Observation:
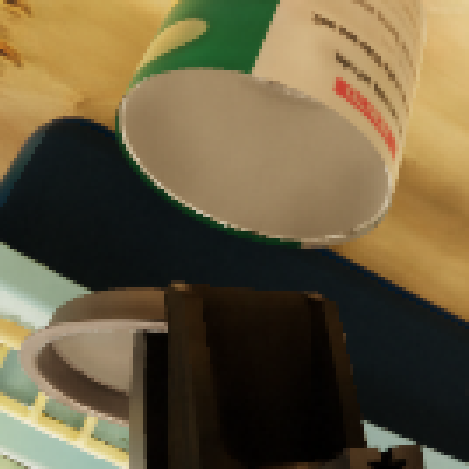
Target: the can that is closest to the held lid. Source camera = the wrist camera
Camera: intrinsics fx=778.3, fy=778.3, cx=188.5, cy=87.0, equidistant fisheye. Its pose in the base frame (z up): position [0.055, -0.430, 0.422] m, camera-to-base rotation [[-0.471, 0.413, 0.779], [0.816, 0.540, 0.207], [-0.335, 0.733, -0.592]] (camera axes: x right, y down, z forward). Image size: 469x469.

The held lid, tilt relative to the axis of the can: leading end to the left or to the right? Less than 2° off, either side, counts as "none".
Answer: left
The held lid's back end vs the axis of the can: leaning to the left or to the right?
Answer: right
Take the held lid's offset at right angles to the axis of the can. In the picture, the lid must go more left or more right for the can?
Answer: More left
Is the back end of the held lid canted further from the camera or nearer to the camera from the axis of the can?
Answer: nearer
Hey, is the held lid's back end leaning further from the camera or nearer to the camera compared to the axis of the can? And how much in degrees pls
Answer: 5° nearer
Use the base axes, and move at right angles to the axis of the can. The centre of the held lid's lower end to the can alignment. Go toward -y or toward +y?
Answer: -y
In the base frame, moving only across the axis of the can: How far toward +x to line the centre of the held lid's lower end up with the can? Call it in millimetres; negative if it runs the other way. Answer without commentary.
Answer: -4.3
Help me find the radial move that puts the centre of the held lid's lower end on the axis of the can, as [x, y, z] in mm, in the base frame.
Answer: [-4.3, -3.4, 0.0]
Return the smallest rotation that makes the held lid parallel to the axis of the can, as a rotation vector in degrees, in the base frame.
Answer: [8, 9, 0]
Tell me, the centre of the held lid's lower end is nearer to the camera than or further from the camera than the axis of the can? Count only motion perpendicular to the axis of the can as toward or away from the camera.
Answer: further
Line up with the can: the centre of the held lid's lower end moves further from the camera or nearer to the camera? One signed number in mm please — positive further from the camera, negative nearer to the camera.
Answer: -5.3
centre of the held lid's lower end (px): [187, 353]
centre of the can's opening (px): [252, 162]
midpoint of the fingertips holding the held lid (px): [220, 303]
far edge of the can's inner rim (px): [230, 224]
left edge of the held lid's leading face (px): [48, 325]
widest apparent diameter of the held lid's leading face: 283 px
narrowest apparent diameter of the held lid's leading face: 108 px
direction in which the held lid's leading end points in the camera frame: [0.14, -0.73, 0.67]
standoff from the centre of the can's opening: 45.6 mm
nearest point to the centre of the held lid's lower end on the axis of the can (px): [184, 343]
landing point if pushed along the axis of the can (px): [254, 176]
